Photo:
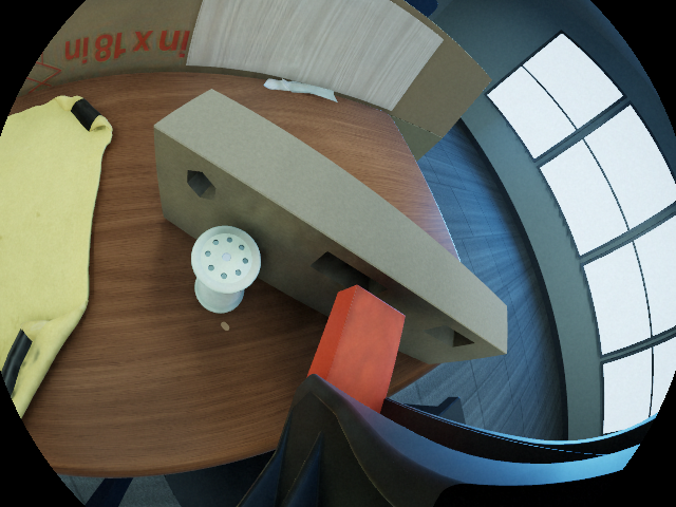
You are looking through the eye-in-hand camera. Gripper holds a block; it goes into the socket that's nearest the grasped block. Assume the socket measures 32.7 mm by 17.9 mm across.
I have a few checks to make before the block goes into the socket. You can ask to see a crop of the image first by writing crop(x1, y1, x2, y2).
crop(280, 220, 520, 460)
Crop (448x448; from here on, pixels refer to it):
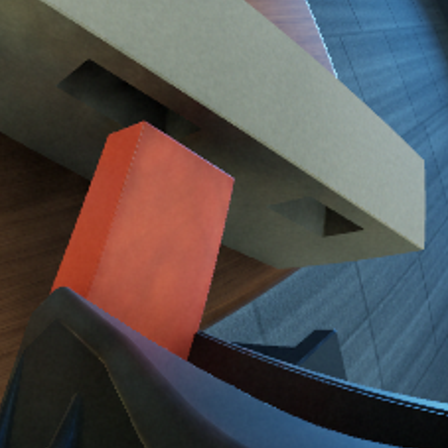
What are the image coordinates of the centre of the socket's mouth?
(127, 107)
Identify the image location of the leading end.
(173, 156)
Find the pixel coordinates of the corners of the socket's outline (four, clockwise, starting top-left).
(55, 86), (88, 58), (202, 129), (158, 146)
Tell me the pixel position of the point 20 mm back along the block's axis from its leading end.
(149, 239)
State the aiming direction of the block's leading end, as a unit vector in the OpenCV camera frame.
[0.31, -0.77, 0.56]
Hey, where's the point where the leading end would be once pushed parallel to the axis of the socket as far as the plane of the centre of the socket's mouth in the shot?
(182, 121)
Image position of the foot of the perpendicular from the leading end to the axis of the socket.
(116, 142)
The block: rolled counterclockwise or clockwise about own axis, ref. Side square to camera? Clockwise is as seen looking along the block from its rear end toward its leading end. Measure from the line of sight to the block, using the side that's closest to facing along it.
clockwise
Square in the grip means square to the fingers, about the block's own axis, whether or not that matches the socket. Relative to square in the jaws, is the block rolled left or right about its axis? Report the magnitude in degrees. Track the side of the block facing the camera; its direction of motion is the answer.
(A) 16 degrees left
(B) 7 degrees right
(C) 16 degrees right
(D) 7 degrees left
B
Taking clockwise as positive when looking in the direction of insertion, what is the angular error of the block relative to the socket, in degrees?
4°
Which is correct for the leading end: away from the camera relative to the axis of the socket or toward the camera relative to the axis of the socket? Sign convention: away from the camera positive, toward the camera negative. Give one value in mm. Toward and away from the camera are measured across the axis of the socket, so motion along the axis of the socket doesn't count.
-1.4
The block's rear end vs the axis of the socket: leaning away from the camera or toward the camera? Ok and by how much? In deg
0 degrees
